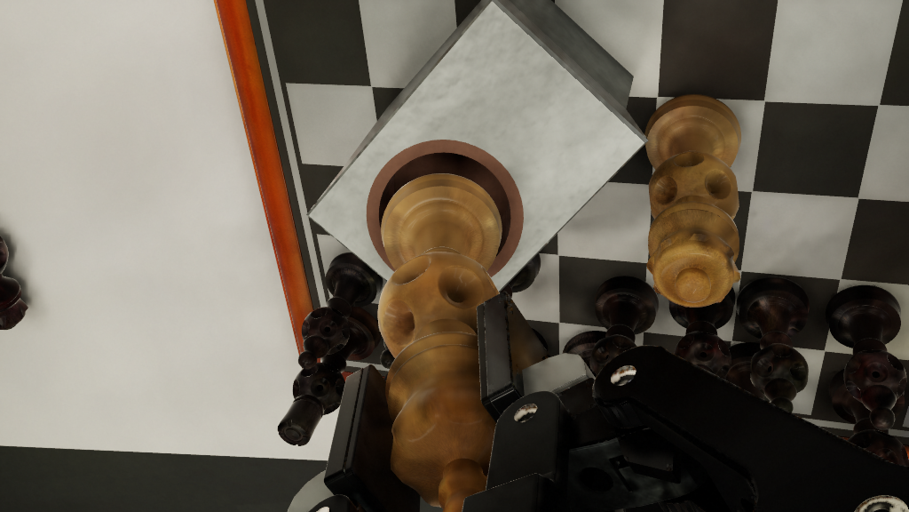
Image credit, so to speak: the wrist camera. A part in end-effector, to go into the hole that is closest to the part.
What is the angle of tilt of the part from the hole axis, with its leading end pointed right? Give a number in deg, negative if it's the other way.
-6
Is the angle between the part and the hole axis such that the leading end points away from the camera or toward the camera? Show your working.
Leading end at [441, 227]
50 mm back along its center line: [441, 313]
If it were straight, that would be at [425, 289]
The difference has a component of 19.6 px away from the camera
At about 3.76 px/mm, that's 19.6 / 3.76 = 5.2 mm
Its back end leans asin(5.2 / 50) = 6° that way, so its leading end points toward the camera
So: Toward
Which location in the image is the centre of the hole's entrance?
[444, 217]
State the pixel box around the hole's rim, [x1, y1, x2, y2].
[379, 152, 510, 279]
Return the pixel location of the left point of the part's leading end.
[383, 215]
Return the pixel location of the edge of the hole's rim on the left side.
[380, 201]
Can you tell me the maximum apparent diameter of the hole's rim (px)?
132
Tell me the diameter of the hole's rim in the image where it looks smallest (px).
126
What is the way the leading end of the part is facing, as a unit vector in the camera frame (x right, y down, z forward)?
[-0.01, -0.45, 0.89]
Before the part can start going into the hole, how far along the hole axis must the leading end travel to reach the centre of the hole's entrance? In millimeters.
9.5 mm
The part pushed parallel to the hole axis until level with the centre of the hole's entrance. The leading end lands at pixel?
[444, 218]
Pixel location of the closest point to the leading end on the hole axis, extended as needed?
[442, 226]
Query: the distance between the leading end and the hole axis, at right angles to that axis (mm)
0.3
